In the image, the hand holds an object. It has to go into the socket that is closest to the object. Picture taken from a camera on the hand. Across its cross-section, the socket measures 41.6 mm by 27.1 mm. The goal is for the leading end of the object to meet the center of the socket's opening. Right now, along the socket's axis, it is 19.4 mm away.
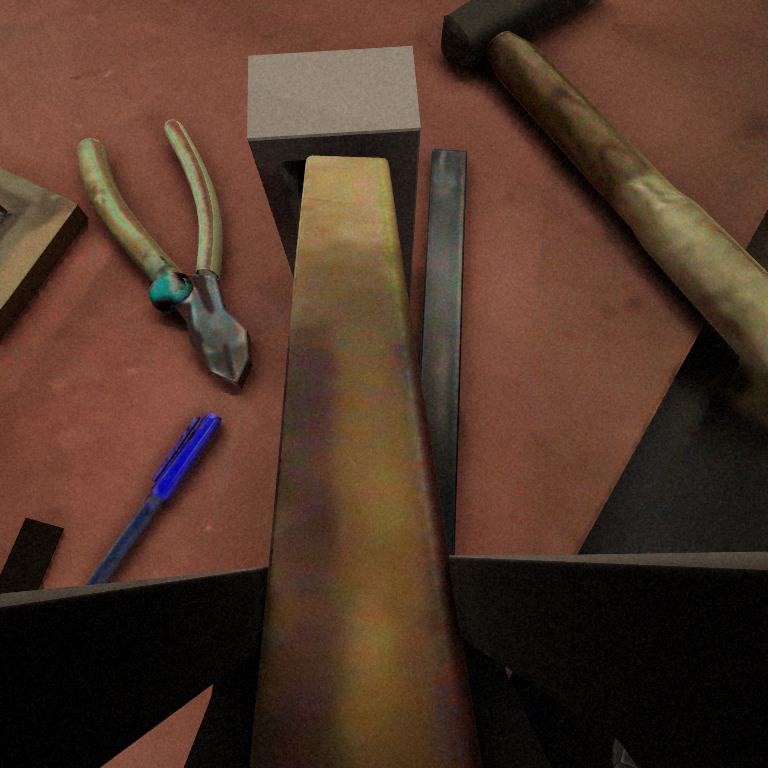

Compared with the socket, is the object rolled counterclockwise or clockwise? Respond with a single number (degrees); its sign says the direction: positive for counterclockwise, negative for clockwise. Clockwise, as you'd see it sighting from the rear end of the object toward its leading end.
-6.0
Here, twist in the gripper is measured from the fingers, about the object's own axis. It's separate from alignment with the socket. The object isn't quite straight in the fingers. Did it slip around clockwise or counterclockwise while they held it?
It slipped around clockwise, 3.3 degrees.
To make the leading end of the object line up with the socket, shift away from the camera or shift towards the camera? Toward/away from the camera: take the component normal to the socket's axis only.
Away
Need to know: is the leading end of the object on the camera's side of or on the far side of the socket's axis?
Camera's side
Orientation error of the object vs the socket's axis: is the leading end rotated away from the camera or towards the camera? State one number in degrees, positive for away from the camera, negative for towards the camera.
+28.5
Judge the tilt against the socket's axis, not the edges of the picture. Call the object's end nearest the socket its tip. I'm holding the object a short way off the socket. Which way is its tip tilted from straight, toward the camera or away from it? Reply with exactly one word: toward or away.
away
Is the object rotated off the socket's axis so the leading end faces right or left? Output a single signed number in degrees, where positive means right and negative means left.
+1.1
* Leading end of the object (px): (346, 215)
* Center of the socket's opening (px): (327, 198)
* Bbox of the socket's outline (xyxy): [279, 156, 367, 232]
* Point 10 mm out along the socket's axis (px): (328, 221)
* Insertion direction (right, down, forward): [-0.06, -0.95, 0.31]
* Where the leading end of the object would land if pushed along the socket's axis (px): (344, 165)
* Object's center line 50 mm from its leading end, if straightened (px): (353, 360)
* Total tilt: 28.6°
